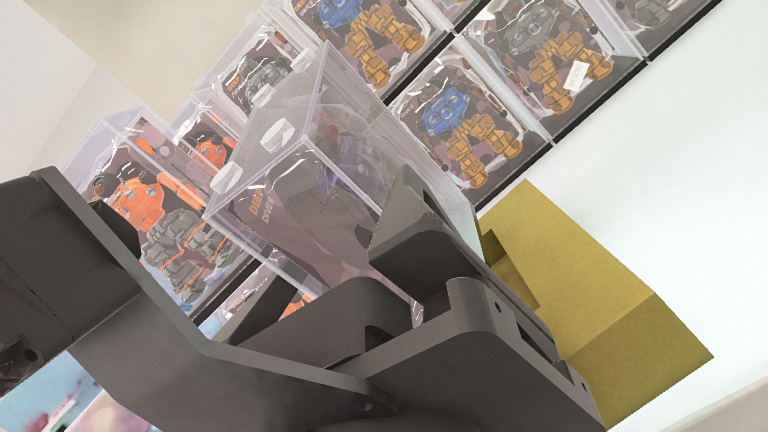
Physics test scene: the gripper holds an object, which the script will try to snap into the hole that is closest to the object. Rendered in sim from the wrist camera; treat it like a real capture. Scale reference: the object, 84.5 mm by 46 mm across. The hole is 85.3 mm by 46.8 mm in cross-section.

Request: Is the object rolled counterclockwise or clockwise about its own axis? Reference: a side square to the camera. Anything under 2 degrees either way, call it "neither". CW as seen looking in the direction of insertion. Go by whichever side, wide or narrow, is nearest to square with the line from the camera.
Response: Clockwise
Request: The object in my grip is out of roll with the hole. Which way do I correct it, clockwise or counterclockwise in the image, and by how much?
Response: Counterclockwise, by 12.4°.
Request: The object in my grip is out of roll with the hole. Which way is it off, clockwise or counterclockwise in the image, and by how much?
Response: Clockwise, by 12.4°.
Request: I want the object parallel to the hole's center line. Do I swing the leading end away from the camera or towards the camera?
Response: Towards
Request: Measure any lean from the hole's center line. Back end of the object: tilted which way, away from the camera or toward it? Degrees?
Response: Toward the camera, 15.0°
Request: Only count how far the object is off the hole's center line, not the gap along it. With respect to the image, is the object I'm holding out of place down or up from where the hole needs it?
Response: down
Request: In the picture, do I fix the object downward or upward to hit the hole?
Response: Fix it upward in the picture.
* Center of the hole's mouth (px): [475, 290]
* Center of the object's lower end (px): [448, 282]
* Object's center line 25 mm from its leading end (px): [418, 253]
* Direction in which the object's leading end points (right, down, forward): [0.63, 0.60, 0.49]
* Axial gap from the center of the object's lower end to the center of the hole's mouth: 14 mm
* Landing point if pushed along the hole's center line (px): [467, 299]
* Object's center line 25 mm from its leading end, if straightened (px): [413, 249]
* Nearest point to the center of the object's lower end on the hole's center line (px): [456, 273]
